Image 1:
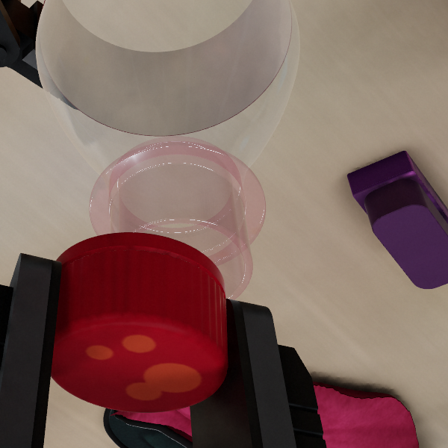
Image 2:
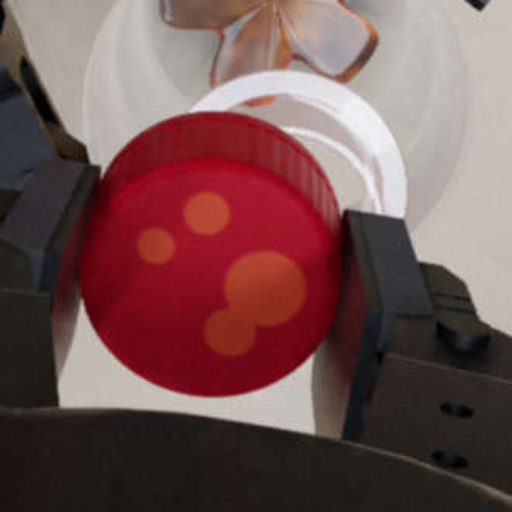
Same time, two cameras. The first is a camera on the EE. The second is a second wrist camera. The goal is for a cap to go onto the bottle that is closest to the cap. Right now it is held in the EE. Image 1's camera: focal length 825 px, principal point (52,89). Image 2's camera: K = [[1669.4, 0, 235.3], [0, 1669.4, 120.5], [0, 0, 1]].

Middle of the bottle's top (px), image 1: (180,270)
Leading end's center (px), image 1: (136,285)
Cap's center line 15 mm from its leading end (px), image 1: (132,367)
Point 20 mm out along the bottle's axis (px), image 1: (185,368)
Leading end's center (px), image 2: (216,228)
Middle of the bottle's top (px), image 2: (283,225)
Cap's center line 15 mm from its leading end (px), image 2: (207,281)
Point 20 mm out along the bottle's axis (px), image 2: (281,273)
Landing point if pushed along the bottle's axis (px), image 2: (218,217)
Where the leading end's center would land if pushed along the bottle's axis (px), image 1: (136,262)
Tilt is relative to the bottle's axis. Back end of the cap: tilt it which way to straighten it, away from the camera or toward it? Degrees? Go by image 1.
Toward the camera, 6.8°
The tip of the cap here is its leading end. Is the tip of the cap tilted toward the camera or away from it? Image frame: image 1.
toward
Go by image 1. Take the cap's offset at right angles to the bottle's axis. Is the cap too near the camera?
Yes
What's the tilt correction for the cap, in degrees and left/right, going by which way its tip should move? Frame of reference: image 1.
1.8° left
